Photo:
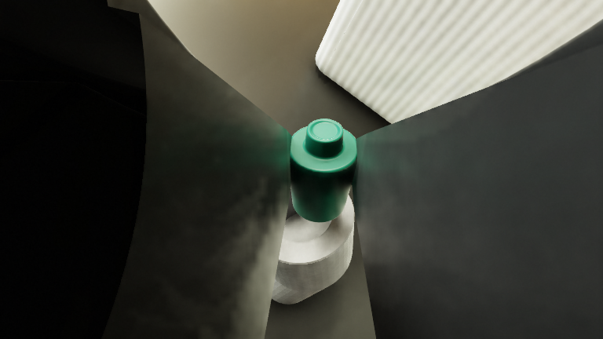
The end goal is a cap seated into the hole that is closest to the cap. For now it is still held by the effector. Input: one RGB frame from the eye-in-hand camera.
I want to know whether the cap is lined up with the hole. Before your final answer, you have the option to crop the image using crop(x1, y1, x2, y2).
crop(220, 100, 400, 280)
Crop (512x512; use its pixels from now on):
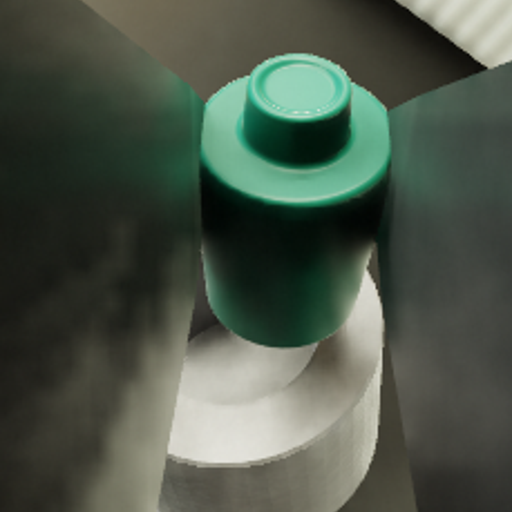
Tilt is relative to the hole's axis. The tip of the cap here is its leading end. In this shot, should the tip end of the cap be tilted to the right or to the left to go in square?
It should be tilted to the right.
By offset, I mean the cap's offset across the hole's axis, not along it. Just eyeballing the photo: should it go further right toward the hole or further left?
It should go further left.
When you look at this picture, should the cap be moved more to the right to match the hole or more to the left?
left
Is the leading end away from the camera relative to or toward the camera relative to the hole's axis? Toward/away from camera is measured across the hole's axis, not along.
toward
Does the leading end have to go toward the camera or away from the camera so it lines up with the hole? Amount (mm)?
away, 1.3 mm
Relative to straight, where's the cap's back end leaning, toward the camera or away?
It's leaning away from the camera.
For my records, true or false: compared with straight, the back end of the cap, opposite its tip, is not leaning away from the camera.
False
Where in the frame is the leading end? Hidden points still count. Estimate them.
(281, 288)
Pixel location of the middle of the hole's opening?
(230, 320)
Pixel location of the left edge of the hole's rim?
(140, 334)
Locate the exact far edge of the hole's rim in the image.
(220, 247)
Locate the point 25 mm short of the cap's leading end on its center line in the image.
(292, 122)
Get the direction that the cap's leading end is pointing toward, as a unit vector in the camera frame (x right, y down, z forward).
[0.00, 0.69, 0.72]
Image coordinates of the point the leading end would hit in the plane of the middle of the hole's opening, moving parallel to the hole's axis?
(285, 322)
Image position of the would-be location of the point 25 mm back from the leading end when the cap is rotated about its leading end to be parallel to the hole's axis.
(265, 141)
